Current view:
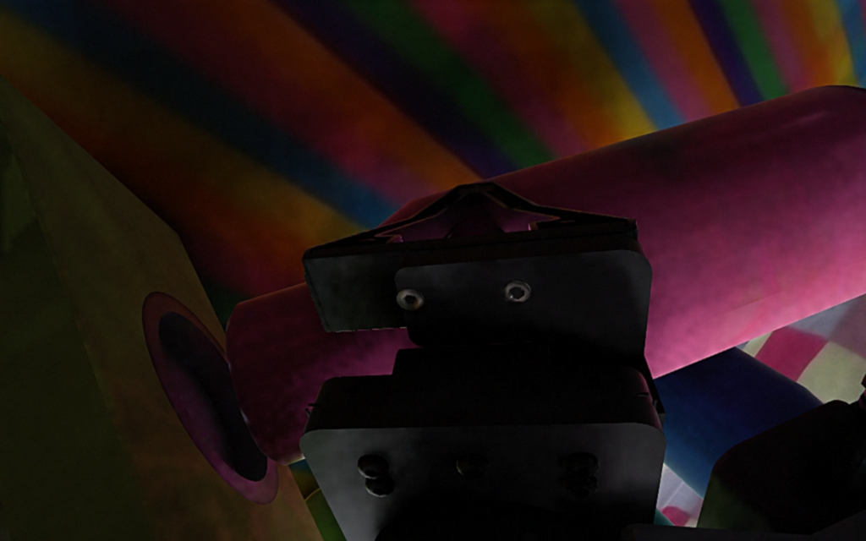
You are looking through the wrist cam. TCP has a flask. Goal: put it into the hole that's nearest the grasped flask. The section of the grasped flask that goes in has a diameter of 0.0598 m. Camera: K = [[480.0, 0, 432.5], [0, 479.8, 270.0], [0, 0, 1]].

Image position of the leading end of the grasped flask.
(253, 385)

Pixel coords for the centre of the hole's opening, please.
(218, 393)

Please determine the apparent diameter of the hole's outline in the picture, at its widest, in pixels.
193

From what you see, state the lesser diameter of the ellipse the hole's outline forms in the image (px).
59

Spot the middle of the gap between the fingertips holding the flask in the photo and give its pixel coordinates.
(493, 300)

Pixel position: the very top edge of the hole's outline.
(171, 311)

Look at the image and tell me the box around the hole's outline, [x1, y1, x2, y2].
[158, 311, 267, 480]

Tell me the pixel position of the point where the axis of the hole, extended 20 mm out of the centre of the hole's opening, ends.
(275, 360)

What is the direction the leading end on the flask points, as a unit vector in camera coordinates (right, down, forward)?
[-0.94, 0.30, -0.18]

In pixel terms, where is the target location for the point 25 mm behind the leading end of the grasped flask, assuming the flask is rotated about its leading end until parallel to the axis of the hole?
(316, 349)

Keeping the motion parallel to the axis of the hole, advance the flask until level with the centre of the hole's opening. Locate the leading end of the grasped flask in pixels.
(236, 395)

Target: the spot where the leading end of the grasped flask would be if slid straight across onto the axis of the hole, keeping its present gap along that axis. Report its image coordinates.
(237, 382)

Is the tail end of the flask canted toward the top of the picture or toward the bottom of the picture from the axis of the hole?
Down

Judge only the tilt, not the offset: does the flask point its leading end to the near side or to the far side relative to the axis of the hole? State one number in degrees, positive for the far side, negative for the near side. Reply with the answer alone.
1.0

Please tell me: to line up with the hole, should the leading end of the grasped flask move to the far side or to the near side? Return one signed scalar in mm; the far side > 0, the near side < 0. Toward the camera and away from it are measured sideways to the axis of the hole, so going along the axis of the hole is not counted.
-18.2

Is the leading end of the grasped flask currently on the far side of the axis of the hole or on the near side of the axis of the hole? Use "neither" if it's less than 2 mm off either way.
Far side
